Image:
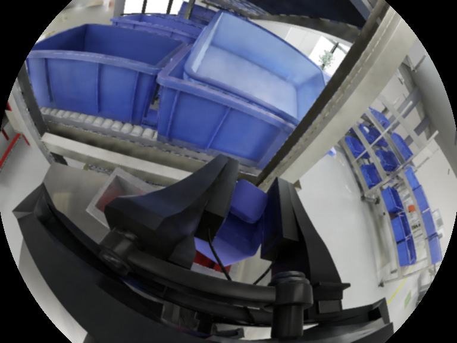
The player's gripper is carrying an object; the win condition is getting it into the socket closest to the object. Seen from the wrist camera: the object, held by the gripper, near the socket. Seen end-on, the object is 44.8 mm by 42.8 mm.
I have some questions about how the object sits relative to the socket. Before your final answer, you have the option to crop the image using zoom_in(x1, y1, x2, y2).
zoom_in(160, 170, 290, 300)
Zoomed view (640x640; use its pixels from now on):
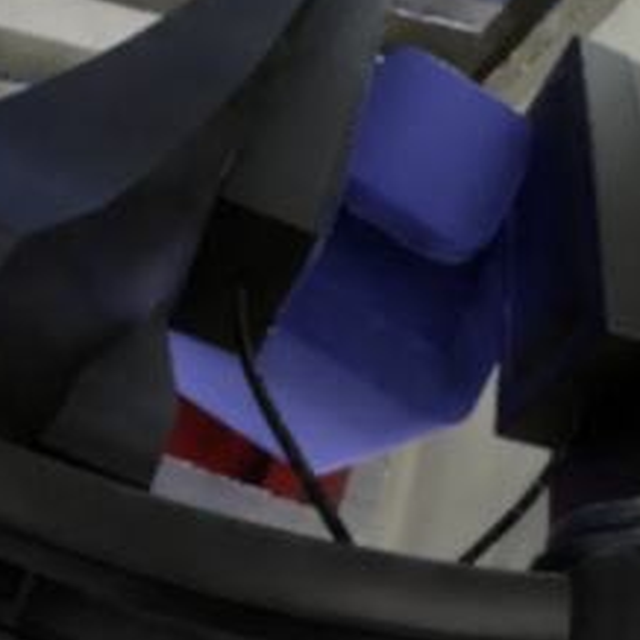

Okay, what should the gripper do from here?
Swing the object's tail end 3° right and 4° toward the bottom of the picture, pivoting on its leading end. Turn it 14° counterclockwise, as seen from its tail end. Move the object 0.28 cm left and 0.76 cm toward the bottom of the picture. Then push it straight in.

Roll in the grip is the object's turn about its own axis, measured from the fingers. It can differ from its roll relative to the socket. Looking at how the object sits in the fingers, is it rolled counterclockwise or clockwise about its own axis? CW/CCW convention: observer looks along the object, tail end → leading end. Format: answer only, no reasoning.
Clockwise

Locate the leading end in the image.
[280, 339]

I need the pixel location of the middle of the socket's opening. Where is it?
[262, 377]

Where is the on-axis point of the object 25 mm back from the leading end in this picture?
[309, 305]

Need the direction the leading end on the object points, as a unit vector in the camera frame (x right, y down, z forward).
[-0.26, 0.61, 0.75]

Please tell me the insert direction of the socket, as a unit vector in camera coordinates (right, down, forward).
[-0.31, 0.55, 0.77]

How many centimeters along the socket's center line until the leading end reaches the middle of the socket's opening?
0.37 cm

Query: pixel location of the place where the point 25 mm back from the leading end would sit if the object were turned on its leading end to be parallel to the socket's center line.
[316, 314]

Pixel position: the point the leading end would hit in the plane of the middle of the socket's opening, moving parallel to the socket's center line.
[276, 343]
